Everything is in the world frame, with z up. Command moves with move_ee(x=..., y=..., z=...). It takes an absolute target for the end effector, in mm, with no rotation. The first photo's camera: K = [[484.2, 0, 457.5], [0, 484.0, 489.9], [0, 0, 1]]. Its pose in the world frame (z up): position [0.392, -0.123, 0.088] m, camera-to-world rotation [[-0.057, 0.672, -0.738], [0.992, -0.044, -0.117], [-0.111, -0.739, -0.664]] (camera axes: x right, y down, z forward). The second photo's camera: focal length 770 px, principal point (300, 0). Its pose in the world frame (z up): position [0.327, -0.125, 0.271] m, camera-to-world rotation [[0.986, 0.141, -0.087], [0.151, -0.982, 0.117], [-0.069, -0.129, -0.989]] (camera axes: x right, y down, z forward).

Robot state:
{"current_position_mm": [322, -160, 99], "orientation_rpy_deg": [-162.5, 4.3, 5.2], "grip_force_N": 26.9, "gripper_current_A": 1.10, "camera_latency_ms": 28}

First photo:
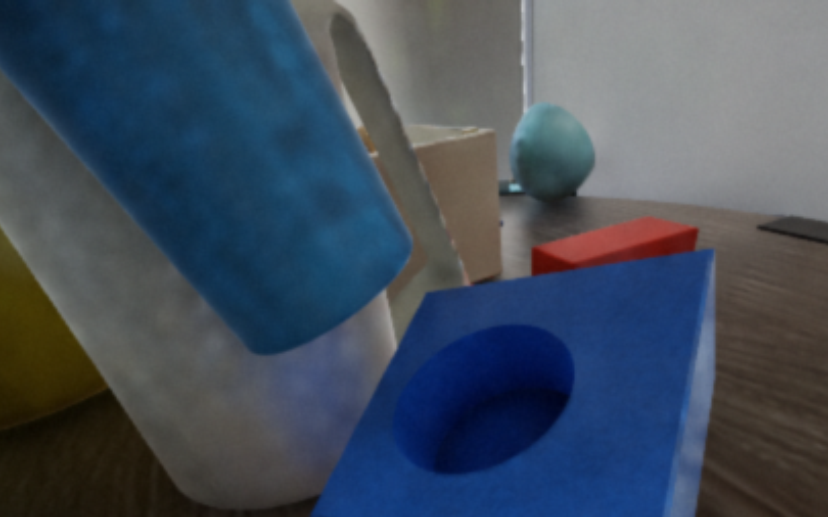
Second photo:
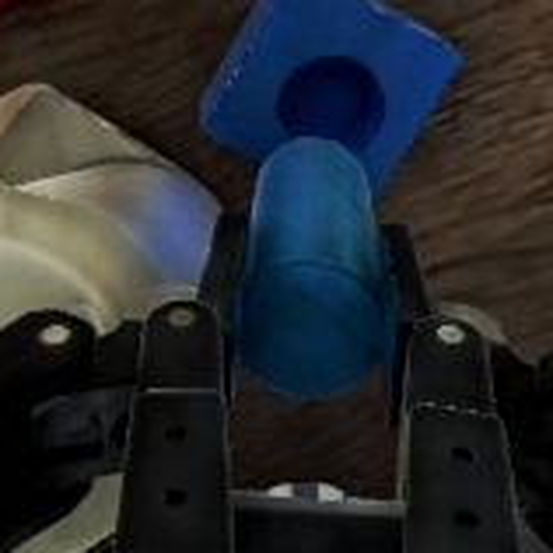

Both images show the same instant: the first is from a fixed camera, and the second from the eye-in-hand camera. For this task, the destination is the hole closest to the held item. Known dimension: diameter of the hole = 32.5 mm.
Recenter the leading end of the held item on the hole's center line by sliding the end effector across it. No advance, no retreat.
move_ee(x=328, y=-146, z=102)
